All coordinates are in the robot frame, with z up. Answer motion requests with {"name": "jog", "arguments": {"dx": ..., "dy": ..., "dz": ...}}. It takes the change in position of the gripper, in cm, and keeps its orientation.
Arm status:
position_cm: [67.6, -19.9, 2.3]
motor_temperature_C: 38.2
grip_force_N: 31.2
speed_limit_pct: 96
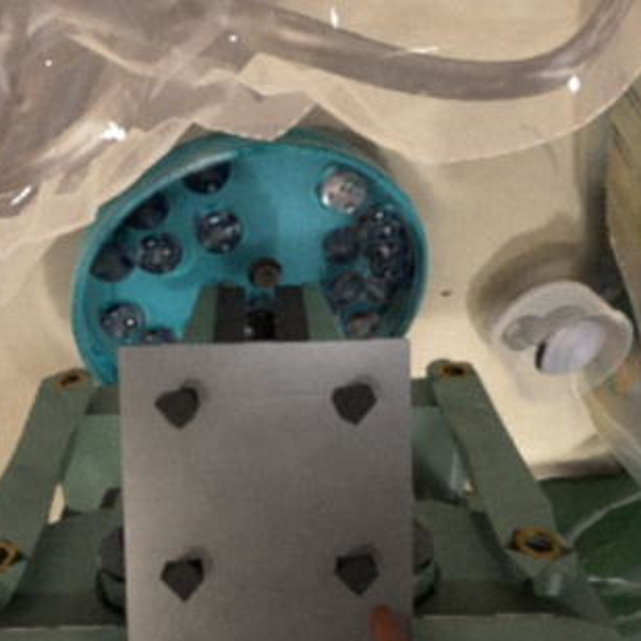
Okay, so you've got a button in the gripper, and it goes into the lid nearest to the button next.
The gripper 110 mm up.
{"name": "jog", "arguments": {"dx": 0.0, "dy": 0.0, "dz": 11.0}}
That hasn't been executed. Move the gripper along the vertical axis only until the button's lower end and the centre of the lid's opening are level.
{"name": "jog", "arguments": {"dx": 0.0, "dy": 0.0, "dz": -0.6}}
